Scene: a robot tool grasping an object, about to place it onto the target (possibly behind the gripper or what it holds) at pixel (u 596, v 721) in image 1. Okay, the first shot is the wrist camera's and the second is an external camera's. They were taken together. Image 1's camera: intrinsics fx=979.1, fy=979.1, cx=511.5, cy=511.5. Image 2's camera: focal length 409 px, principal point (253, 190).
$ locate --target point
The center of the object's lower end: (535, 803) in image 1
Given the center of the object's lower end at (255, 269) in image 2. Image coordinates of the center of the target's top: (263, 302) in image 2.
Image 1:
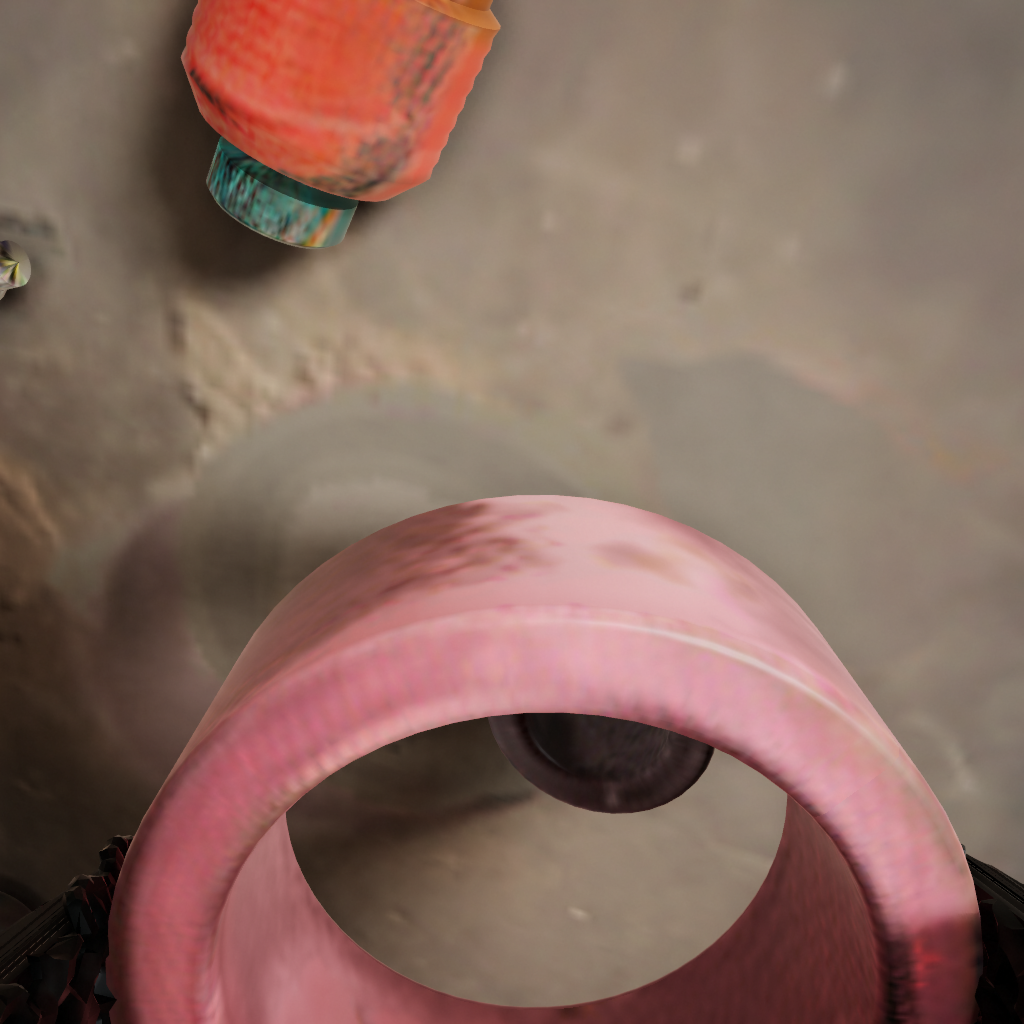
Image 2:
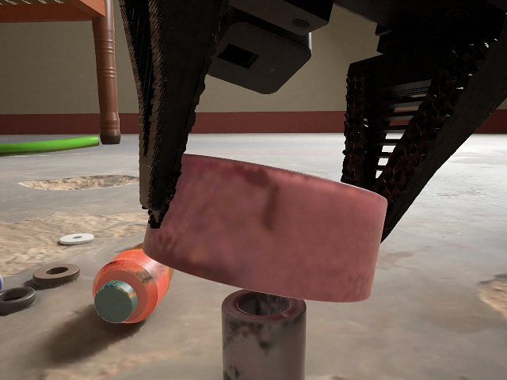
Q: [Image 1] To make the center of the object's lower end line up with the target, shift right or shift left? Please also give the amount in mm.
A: 3.2 mm right
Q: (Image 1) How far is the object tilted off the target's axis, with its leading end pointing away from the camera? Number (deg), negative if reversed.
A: 11
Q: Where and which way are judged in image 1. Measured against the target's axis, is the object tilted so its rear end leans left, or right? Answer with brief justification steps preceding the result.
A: Leading end at (535, 803)
20 mm back along its center line: (540, 936)
If it were straight, that would be at (479, 949)
The difference has a component of 53.3 px right
At about 11.38 px/mm, that's 53.3 / 11.38 = 4.7 mm
Its rear end leans asin(4.7 / 20) = 14° that way, so its leading end points left
Final answer: right
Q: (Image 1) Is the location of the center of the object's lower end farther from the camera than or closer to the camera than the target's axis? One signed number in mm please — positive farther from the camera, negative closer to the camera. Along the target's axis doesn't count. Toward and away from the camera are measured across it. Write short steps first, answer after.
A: Image 1: leading end at (535, 803), target at (596, 721)
Image 2: leading end at (255, 269), target at (263, 302)
Let g be the gap along the axis, d the offset away from image 1's camera, and s the offset to the right in image 1
s ≈ -3.2 mm
In image 1 it looks 10.4 mm out along the axis: 0.6 g + 0.8 d + 0.02 s = 10.4
In image 2 it looks 9.8 mm out along the axis: 0.91 g - 0.42 d + 0.07 s = 9.8
Solving: g = 12.7 mm, d = 3.6 mm
Final answer: 3.6
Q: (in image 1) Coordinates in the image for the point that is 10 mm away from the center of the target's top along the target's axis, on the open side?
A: (577, 775)
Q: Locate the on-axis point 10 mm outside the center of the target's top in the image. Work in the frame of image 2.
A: (263, 273)
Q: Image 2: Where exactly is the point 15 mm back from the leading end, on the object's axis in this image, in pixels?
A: (264, 222)
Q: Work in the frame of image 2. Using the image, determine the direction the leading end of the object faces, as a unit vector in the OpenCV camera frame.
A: [-0.20, 0.98, -0.05]
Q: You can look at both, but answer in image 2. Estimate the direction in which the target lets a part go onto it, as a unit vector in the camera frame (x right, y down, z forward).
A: [0.01, 0.99, 0.17]
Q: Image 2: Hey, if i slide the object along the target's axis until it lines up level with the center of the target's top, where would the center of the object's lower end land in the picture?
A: (255, 307)
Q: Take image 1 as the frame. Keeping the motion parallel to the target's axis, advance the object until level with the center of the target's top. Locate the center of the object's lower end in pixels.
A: (562, 733)
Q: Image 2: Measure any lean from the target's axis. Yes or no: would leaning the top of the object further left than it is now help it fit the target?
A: yes
